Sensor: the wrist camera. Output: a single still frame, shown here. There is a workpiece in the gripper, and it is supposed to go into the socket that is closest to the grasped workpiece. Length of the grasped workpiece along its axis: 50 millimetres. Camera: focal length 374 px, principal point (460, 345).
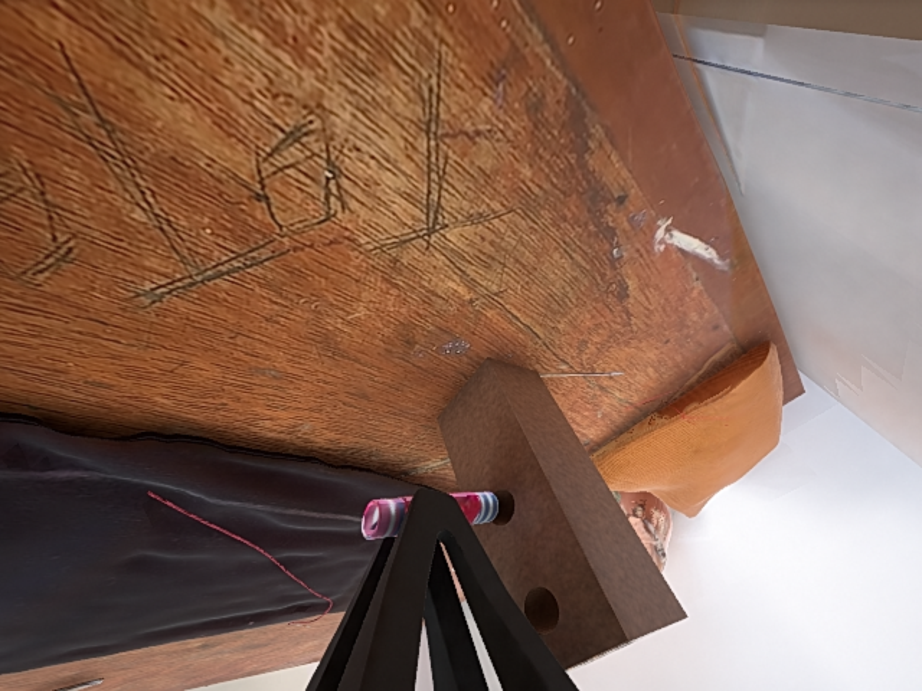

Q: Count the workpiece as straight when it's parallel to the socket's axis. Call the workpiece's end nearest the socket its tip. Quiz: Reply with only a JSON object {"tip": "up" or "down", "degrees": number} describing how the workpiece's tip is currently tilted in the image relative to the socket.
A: {"tip": "up", "degrees": 4}
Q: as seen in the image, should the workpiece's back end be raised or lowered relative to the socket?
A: it should be raised.
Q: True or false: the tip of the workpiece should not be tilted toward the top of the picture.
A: True
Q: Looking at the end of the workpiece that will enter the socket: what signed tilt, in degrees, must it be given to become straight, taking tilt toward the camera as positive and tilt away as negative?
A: 2°
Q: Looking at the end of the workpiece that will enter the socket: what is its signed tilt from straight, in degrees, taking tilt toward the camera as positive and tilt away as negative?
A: -2°
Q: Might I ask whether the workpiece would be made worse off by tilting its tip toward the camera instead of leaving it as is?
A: No
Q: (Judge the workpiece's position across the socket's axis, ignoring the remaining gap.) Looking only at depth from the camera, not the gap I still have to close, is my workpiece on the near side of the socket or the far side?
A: It's on the far side.
